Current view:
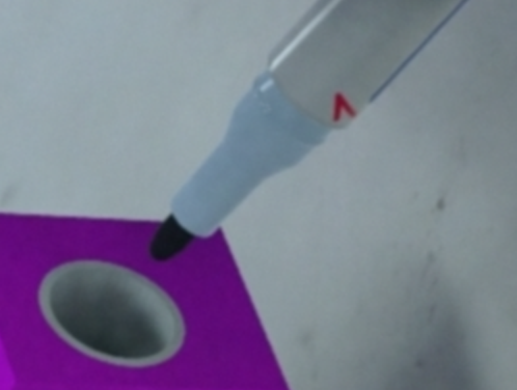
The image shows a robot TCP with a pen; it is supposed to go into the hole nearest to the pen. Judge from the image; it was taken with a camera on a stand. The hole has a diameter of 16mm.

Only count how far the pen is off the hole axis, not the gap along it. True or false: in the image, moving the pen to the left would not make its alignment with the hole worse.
True
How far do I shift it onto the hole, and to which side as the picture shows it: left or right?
2 mm to the left
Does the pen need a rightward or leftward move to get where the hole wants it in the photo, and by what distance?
Leftward, 2 mm
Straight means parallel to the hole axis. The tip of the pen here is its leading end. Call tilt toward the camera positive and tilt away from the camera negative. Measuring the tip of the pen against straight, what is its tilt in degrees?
+6°
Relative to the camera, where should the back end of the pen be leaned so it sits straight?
Toward the camera
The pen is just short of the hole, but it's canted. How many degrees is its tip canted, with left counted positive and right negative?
+17°
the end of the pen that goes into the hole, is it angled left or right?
left
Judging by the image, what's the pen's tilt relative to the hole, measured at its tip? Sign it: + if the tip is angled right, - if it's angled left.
-17°
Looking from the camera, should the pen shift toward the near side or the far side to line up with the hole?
Near side
